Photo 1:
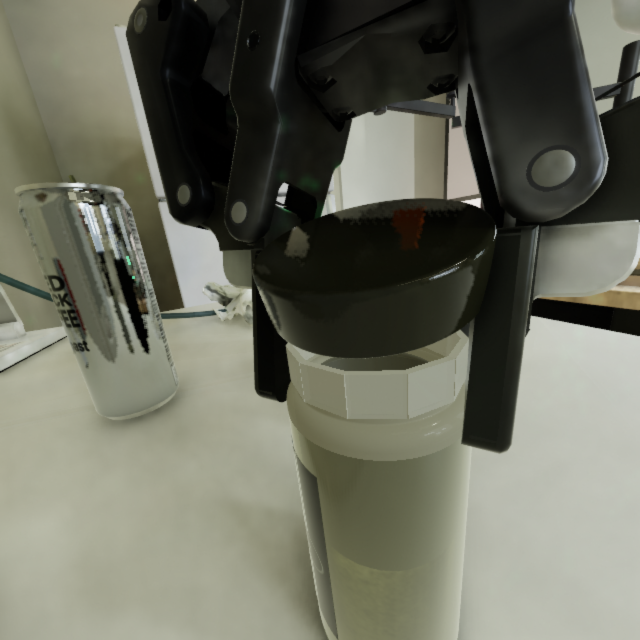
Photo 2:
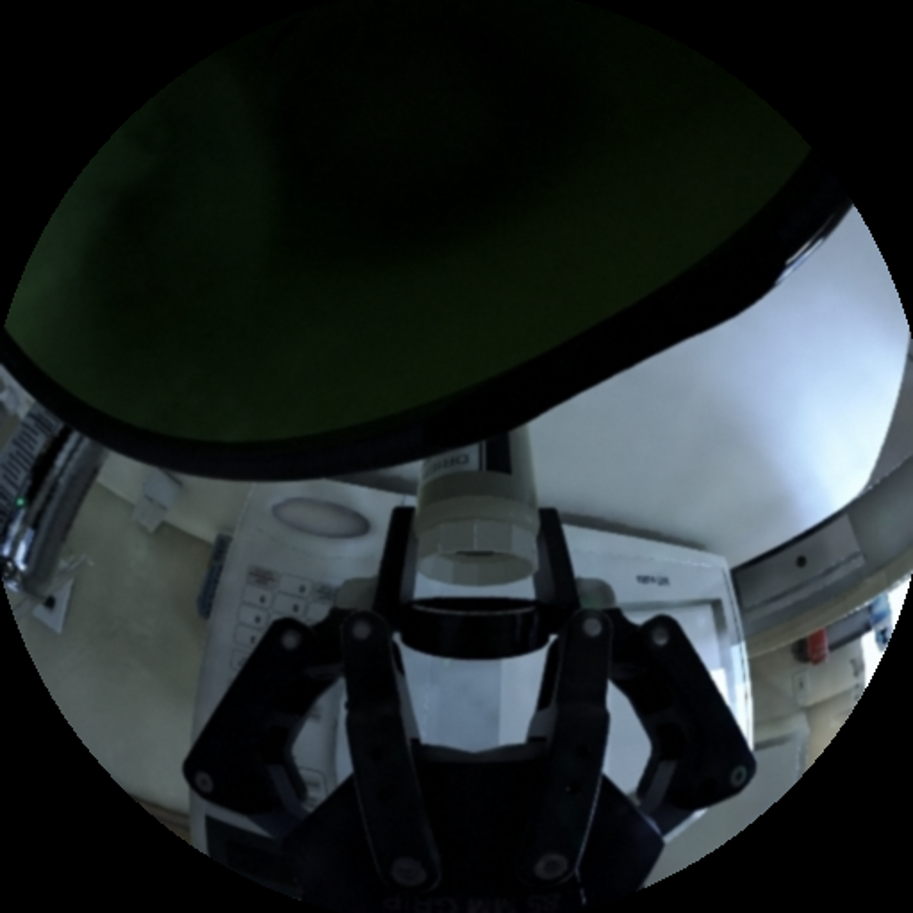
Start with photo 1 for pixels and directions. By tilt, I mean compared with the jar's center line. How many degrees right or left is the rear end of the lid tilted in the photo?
5° left.
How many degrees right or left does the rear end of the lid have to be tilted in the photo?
5° right.
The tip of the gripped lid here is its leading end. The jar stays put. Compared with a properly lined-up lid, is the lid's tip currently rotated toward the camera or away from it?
The tip is rotated 19° away from the camera.
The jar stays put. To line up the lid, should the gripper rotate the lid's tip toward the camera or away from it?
Rotate the tip 19° toward the camera.
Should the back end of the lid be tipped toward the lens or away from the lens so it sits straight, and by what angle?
Away from the lens, 19°
